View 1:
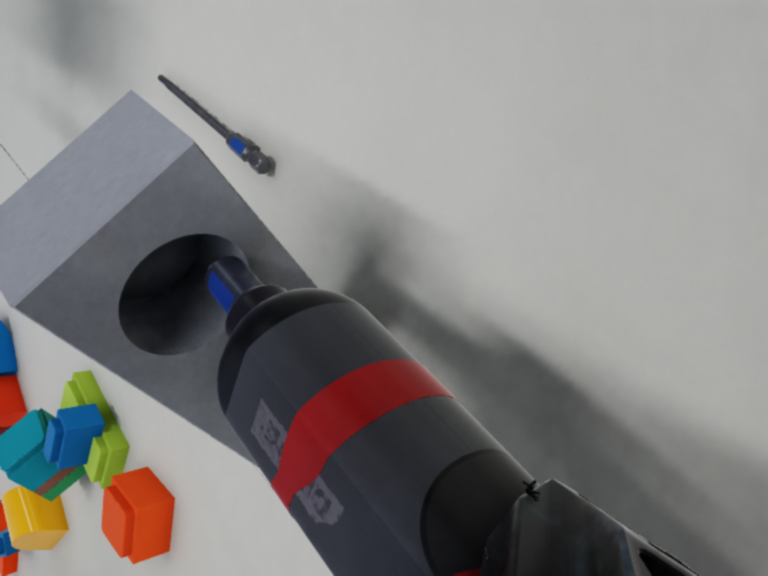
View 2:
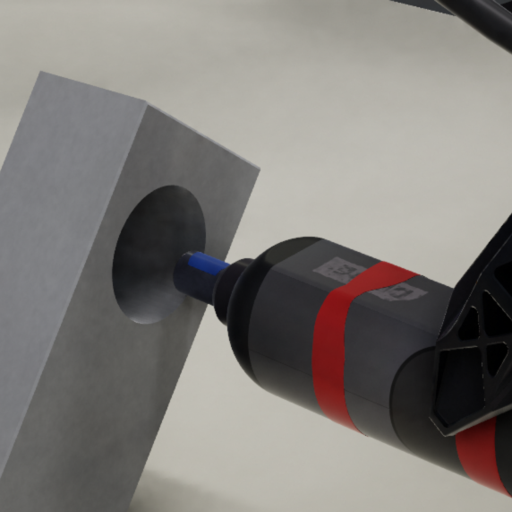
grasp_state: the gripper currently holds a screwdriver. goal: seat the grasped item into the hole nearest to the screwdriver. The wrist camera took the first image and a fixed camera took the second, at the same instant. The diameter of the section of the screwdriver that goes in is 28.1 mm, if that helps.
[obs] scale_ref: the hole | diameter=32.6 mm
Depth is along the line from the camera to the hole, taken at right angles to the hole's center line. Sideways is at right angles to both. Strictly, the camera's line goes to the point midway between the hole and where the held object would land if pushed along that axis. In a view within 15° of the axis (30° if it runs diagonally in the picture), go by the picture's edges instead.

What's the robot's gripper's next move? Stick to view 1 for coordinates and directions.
Tilt the screwdriver's back end 3° to the right and 4° toward the viewer, pivoting on its leading end. Move the screwdriver 10 mm to the left. Then slide it straight in.
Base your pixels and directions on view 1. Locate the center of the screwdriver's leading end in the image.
(224, 273)
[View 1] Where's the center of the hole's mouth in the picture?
(188, 296)
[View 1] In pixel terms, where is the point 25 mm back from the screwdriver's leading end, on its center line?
(277, 338)
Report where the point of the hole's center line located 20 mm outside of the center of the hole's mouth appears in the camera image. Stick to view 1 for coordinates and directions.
(229, 342)
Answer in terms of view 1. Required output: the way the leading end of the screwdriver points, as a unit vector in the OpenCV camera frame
[-0.59, -0.56, 0.58]
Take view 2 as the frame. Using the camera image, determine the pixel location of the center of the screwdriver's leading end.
(188, 271)
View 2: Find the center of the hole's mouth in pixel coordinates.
(159, 254)
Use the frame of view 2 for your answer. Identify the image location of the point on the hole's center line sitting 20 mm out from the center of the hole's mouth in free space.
(226, 276)
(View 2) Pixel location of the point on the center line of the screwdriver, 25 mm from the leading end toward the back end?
(265, 303)
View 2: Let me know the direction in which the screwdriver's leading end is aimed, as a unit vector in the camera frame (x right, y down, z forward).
[-0.70, -0.29, 0.65]
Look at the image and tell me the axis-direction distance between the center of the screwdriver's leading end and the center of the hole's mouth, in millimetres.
2
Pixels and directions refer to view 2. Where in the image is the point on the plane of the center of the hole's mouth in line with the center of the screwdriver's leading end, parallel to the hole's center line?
(181, 269)
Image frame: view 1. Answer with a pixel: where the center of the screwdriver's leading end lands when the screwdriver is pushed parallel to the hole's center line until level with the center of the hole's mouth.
(220, 269)
